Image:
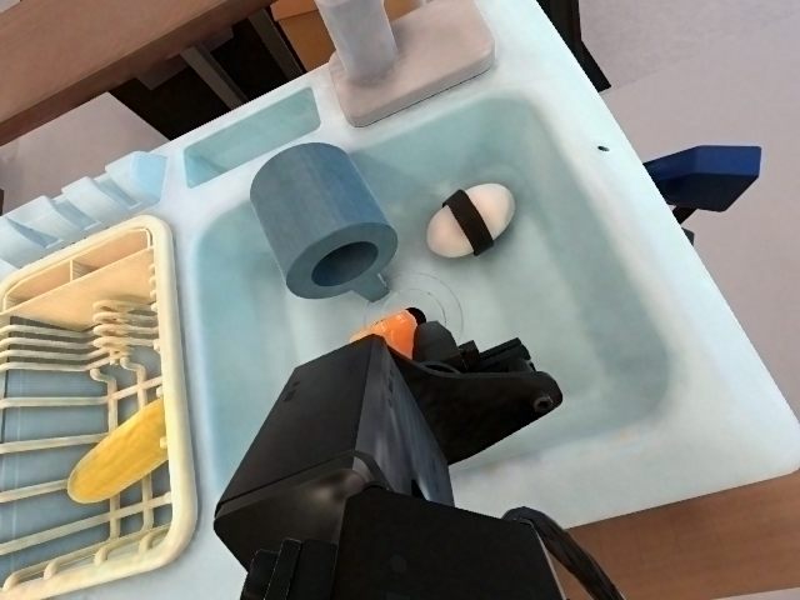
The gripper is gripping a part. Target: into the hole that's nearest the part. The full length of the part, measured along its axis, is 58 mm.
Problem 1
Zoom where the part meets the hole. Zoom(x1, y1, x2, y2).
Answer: zoom(260, 190, 450, 380)
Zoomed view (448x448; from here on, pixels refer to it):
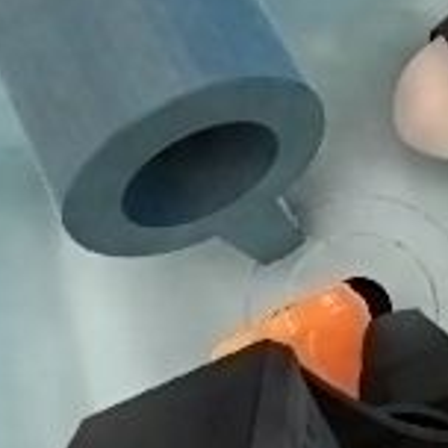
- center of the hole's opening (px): (202, 177)
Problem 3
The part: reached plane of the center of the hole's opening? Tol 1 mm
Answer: no
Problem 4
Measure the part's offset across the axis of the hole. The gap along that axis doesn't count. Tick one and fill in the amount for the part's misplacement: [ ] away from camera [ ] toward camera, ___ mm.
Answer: Away from camera, 2 mm
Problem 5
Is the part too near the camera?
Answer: No
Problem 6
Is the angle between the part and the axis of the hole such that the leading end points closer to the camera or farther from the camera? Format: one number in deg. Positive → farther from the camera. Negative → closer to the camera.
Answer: -16
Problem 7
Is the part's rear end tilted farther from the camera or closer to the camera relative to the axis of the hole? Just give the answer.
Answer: farther
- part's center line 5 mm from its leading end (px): (288, 336)
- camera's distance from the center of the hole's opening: 17.7 cm
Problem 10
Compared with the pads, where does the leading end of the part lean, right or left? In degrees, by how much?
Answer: left, 4°
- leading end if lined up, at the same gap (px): (272, 312)
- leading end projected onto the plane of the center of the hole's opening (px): (207, 180)
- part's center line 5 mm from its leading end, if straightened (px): (288, 335)
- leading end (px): (276, 313)
